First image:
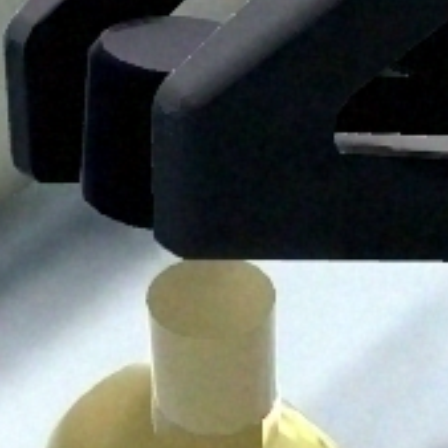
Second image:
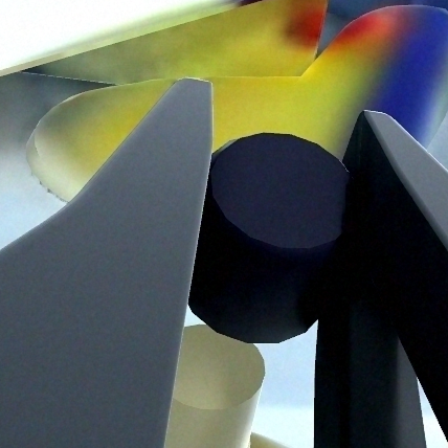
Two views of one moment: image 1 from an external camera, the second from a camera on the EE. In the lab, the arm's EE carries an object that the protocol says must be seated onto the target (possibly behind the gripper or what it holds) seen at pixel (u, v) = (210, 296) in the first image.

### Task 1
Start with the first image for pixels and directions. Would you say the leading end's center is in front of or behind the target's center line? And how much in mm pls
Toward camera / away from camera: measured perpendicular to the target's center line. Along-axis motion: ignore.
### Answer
behind, 1 mm
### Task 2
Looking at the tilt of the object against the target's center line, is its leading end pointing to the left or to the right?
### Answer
left
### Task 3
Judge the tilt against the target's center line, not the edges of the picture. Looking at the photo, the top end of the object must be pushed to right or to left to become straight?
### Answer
left
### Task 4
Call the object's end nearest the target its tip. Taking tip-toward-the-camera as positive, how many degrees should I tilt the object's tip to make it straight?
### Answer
-11 degrees
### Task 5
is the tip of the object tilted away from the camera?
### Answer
no
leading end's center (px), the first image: (168, 196)
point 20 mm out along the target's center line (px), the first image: (200, 109)
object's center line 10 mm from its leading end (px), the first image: (177, 88)
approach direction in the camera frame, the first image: [0.10, 0.79, 0.61]
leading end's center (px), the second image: (254, 278)
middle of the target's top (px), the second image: (209, 364)
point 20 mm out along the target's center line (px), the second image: (239, 210)
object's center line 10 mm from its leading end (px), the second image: (275, 215)
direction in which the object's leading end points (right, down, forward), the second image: [-0.27, 0.67, 0.69]
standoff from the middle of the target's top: 11 mm
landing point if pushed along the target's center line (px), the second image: (237, 355)
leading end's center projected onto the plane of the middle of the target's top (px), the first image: (174, 291)
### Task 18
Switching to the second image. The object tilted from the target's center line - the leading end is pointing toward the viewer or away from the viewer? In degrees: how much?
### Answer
away, 13°
